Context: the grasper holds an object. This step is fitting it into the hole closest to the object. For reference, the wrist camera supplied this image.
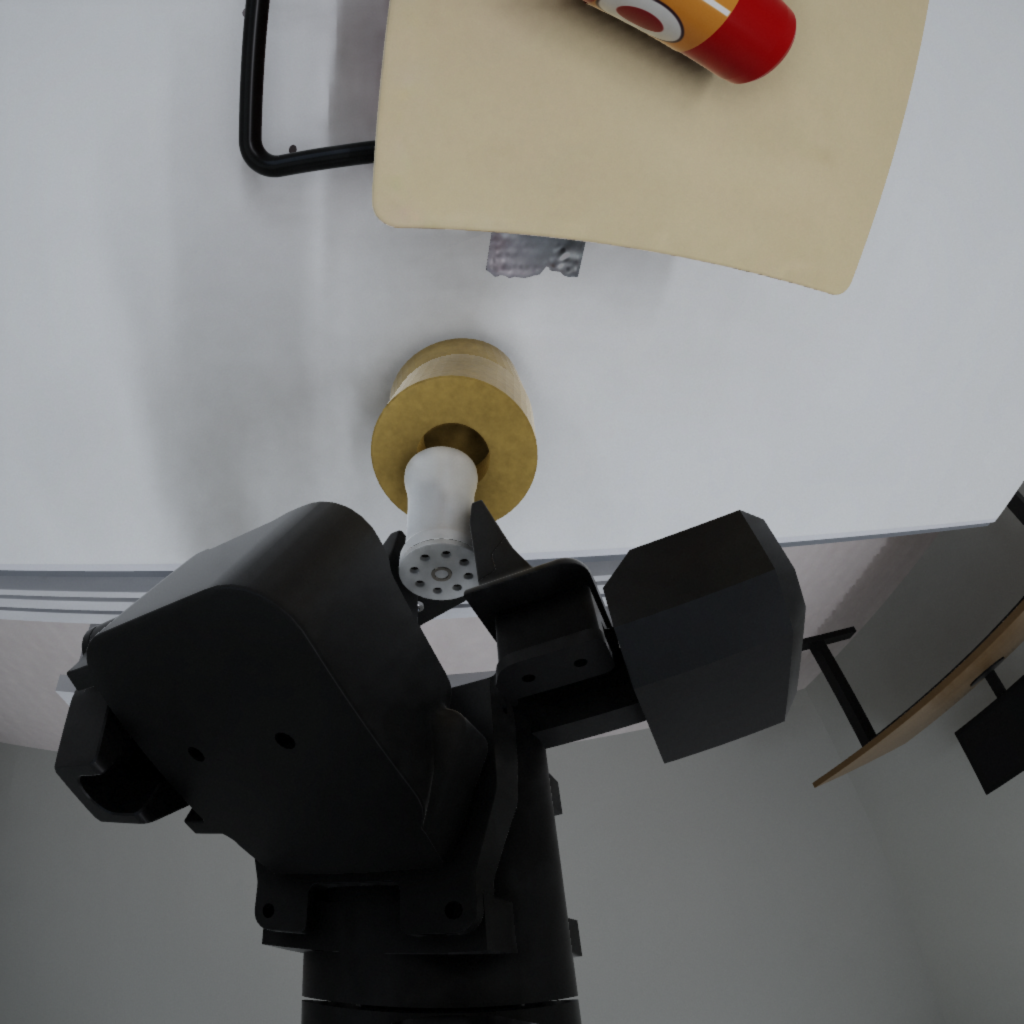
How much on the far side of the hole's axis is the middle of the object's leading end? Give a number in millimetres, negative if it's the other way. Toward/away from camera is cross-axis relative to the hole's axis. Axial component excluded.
6.9

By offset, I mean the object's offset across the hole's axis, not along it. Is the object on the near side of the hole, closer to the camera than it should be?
No

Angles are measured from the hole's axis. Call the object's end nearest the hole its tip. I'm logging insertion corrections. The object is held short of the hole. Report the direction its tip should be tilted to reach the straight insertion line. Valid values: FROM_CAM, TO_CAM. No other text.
FROM_CAM
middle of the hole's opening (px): [452, 457]
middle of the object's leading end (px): [440, 474]
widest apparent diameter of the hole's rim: 74 px
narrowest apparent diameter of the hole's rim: 67 px
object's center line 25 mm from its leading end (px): [441, 514]
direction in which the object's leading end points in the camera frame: [-0.10, -0.66, 0.74]
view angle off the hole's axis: 24.2°
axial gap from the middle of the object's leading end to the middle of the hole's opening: 3.7 mm
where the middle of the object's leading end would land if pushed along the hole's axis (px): [442, 470]
